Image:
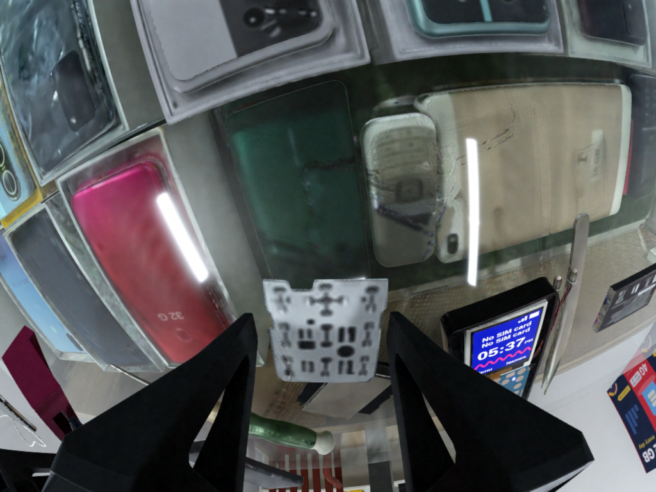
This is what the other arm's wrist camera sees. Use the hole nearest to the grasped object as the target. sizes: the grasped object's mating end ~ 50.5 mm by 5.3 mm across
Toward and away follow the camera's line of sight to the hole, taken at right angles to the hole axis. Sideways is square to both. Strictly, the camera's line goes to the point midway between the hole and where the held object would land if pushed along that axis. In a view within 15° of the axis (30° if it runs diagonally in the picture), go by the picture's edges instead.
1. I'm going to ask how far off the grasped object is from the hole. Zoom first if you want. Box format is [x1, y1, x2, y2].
[30, 360, 130, 460]
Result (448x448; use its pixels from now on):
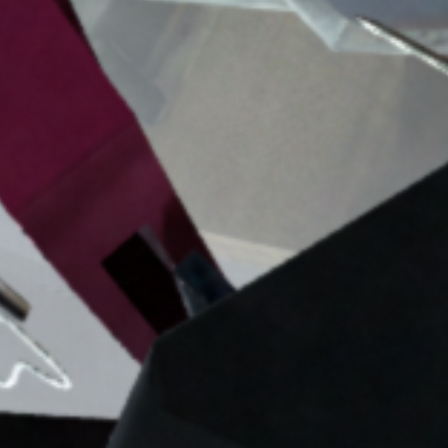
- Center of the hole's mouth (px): (165, 300)
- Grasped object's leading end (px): (199, 310)
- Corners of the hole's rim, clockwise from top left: (99, 262), (147, 222), (220, 330), (182, 364)
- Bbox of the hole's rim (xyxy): [99, 222, 220, 364]
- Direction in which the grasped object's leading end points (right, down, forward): [-0.84, -0.54, 0.00]
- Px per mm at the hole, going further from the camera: 2.3
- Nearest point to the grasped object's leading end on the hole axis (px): (185, 324)

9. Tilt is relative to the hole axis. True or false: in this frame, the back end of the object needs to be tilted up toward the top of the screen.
False

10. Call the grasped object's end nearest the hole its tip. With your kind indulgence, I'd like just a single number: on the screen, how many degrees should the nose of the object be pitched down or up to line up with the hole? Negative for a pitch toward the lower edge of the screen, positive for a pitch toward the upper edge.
+5°

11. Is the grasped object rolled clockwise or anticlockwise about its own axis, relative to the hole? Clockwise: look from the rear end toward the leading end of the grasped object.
Clockwise
